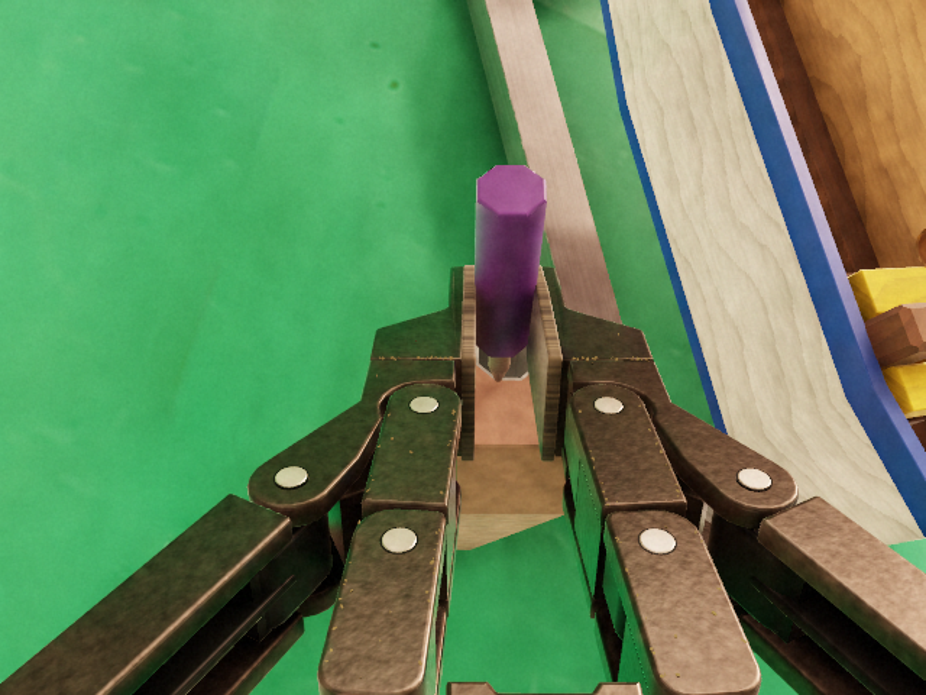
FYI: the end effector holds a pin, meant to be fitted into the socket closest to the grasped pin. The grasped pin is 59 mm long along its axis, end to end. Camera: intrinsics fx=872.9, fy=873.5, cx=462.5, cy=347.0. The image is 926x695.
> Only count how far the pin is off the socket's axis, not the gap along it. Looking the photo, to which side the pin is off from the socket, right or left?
Left
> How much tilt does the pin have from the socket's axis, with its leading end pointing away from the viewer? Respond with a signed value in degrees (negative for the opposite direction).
+5
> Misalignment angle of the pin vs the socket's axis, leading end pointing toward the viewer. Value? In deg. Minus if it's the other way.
-5
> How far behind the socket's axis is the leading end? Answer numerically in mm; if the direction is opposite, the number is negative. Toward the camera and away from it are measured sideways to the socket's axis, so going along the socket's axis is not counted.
-7.1
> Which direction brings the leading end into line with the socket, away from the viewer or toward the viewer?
Away
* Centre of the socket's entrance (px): (507, 354)
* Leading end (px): (498, 378)
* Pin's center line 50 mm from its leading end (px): (508, 225)
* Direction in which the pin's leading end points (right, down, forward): [0.00, 0.54, 0.84]
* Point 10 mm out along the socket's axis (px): (509, 325)
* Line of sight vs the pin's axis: 31°
